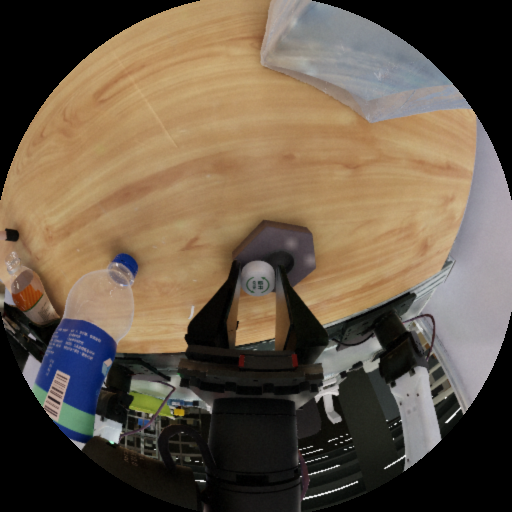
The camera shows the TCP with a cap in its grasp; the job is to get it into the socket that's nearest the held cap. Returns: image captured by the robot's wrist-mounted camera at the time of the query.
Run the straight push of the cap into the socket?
Not yet. Swing the cap's rear end 8.3 degrees right and 5.8 degrees away from the camera, pivoting on its leading end. Move the cap 20.4 mm right. Then slide it straight in.
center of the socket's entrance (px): [278, 265]
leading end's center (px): [258, 274]
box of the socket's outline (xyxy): [261, 251, 294, 277]
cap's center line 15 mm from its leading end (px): [257, 285]
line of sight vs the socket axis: 41.7 degrees
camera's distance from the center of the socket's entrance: 16.9 cm
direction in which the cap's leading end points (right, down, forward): [0.02, -0.54, 0.84]
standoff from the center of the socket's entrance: 4.0 mm
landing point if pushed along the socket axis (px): [257, 271]
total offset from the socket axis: 20.4 mm
